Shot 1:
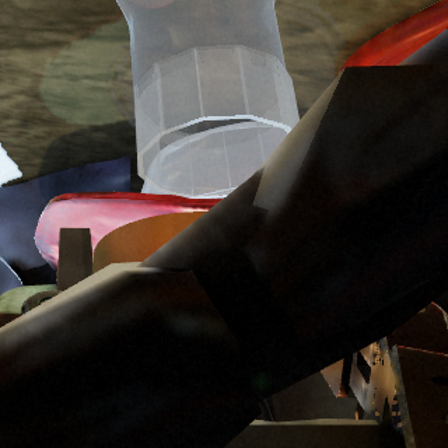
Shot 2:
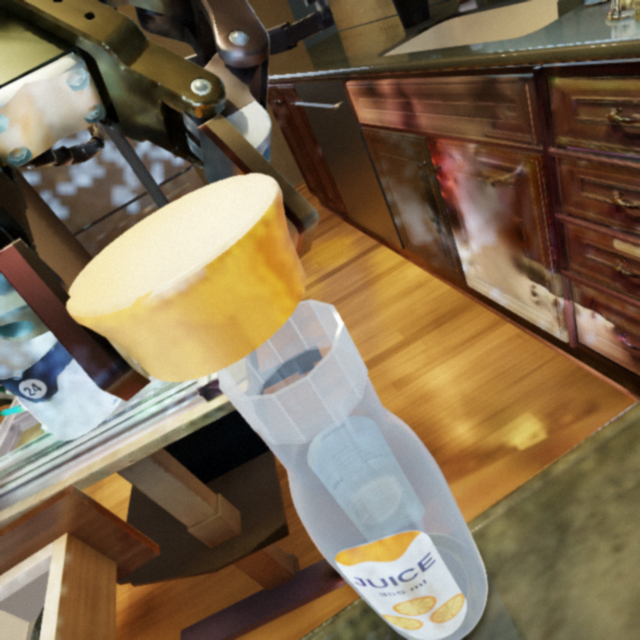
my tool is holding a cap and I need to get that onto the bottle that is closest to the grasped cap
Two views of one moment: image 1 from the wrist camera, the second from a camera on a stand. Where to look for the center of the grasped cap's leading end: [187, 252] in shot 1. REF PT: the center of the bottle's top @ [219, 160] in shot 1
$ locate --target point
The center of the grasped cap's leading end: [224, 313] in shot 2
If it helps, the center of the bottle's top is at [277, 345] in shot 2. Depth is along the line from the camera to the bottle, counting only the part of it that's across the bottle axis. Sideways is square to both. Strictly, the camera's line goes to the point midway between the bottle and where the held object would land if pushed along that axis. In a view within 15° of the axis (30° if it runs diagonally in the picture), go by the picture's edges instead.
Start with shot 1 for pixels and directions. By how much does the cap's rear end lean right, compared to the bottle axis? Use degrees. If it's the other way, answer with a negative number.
-0.2
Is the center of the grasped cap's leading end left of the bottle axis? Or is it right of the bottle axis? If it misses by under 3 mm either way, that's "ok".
Left
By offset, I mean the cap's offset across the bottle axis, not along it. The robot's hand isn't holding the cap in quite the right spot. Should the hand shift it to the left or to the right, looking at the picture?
It should shift it to the right.
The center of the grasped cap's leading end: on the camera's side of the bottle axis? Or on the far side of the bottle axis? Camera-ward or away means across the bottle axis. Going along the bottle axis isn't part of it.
Far side
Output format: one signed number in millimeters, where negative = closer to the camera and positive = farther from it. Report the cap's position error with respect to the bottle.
4.3
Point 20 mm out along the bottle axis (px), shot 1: [227, 234]
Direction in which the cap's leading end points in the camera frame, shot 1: [0.01, -0.87, 0.50]
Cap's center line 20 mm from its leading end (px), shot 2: [177, 247]
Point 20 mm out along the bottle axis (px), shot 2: [243, 293]
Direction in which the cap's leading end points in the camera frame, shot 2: [0.41, 0.73, 0.55]
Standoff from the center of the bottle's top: 22.1 mm
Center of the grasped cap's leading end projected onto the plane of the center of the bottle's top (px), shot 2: [266, 372]
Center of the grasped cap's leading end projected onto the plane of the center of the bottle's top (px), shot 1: [180, 172]
